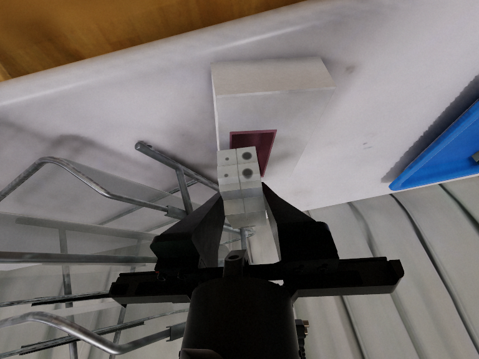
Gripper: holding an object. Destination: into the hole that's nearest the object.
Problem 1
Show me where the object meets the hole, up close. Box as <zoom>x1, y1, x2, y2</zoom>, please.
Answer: <zoom>170, 90, 330, 250</zoom>
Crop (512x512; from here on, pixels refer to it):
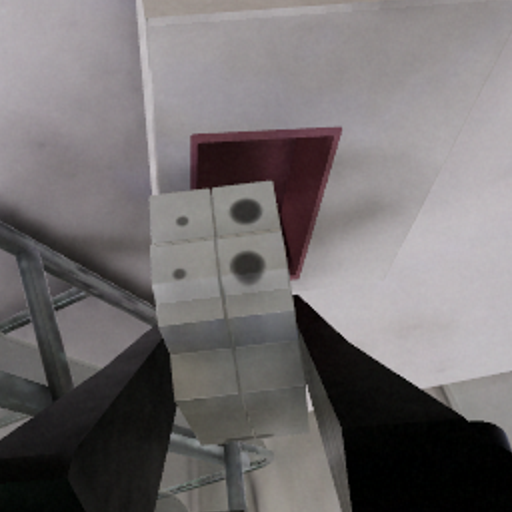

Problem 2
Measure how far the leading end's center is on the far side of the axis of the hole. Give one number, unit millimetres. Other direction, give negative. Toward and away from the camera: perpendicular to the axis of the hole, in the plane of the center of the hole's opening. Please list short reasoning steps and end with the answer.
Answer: Leading end at (227, 256), hole at (255, 220)
Gap along the axis ≈ 12.9 mm
Pushed straight in, it lands at (220, 221)
Its miss has a component of 6.4 px nearer to the camera
Scale that way ≈ 1.75 px/mm
Offset = 6.4 / 1.75 = 3.7 mm
Answer: -3.7

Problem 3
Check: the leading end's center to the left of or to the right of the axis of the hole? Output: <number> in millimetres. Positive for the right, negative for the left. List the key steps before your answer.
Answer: Leading end at (227, 256), hole at (255, 220)
Gap along the axis ≈ 12.9 mm
Pushed straight in, it lands at (220, 221)
Its miss has a component of 33.7 px to the left
Scale that way ≈ 3.18 px/mm
Offset = 33.7 / 3.18 = 10.6 mm
Answer: -10.6

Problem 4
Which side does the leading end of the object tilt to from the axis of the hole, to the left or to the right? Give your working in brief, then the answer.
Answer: Leading end at (227, 256)
50 mm back along its center line: (246, 411)
If it were straight, that would be at (257, 413)
The difference has a component of 10.2 px to the left
At about 3.76 px/mm, that's 10.2 / 3.76 = 2.7 mm
Its tail end leans asin(2.7 / 50) = 3° that way, so its leading end points to the right
Answer: right

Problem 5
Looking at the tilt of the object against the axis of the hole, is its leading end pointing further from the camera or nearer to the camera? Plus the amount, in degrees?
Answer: 4° further

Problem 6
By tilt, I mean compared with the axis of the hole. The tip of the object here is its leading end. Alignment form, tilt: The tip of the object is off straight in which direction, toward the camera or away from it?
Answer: The tip is off straight by 4° away from the camera.

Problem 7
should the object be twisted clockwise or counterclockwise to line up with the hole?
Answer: clockwise

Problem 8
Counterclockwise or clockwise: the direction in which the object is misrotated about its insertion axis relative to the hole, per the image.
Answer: counterclockwise

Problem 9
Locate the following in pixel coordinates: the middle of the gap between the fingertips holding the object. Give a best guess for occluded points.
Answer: (236, 310)

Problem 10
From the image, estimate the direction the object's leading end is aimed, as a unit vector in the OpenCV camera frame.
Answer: [-0.10, -0.85, 0.52]
